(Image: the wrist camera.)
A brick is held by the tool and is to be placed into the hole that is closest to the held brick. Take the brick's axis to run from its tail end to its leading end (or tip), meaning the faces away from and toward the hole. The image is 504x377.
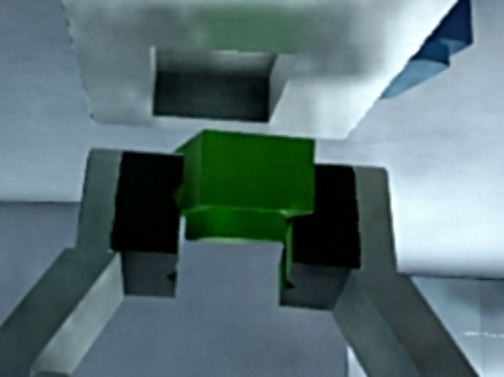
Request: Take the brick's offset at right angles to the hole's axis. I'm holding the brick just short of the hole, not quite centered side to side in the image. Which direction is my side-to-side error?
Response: Rightward.
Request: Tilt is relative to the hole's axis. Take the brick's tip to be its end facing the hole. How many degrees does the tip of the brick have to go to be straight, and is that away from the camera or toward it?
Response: 6°, away from the camera
